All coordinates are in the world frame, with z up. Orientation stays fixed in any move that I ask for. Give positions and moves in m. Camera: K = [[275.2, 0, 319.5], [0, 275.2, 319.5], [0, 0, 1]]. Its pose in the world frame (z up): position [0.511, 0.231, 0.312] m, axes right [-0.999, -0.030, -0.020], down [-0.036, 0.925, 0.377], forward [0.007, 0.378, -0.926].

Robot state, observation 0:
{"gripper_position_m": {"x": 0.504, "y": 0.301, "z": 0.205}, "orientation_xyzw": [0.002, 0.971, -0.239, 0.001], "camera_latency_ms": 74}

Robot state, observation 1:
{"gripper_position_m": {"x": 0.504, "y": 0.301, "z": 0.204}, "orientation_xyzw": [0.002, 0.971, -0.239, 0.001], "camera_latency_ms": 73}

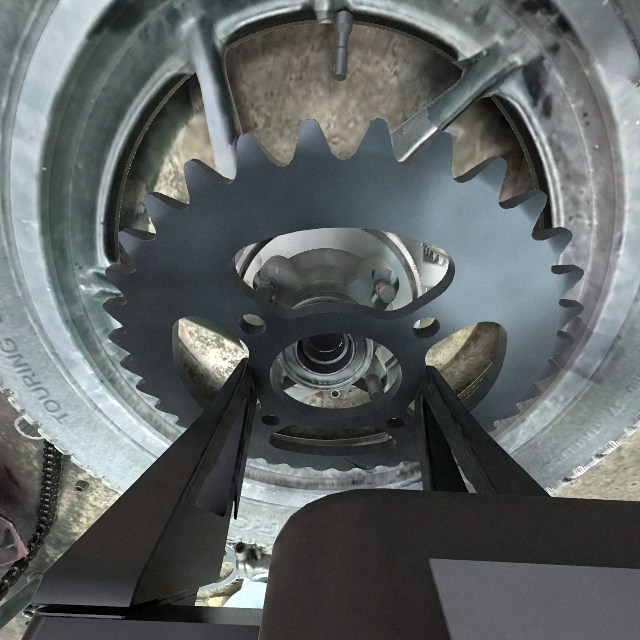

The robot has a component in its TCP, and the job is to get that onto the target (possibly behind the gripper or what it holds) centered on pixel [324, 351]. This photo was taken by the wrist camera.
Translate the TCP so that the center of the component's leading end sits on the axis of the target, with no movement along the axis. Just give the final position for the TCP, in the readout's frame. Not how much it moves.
{"x": 0.509, "y": 0.305, "z": 0.204}
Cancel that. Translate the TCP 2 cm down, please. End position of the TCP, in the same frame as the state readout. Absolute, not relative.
{"x": 0.504, "y": 0.301, "z": 0.184}
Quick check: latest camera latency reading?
73 ms
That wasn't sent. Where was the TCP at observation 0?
{"x": 0.504, "y": 0.301, "z": 0.205}
